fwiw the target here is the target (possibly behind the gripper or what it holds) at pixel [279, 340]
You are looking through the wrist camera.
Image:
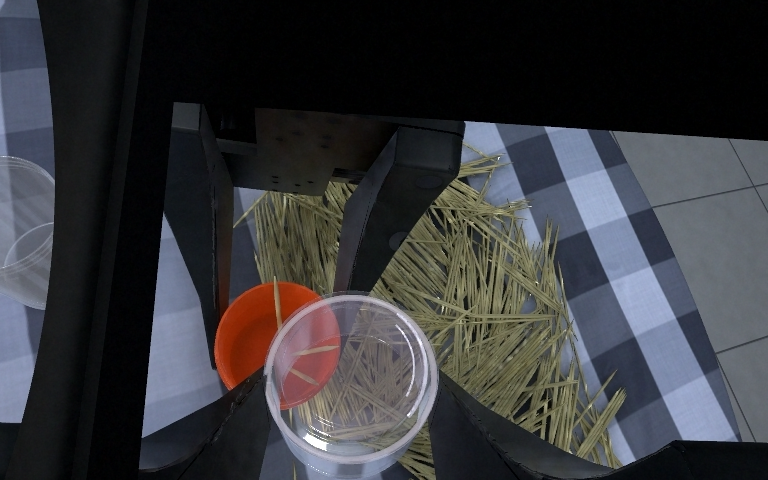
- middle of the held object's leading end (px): (350, 400)
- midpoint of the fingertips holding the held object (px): (352, 362)
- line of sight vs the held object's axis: 17°
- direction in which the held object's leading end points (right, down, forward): [-0.07, 0.57, 0.82]
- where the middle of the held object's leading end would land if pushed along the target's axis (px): (344, 402)
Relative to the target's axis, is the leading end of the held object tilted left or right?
right
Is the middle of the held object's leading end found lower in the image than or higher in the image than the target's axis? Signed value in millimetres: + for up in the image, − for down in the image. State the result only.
-20.9
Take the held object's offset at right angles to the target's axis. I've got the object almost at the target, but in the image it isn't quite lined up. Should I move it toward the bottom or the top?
top
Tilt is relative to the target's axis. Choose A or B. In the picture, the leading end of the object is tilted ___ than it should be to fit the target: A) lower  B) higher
A
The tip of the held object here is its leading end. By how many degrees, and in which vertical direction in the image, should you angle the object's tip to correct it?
14° up
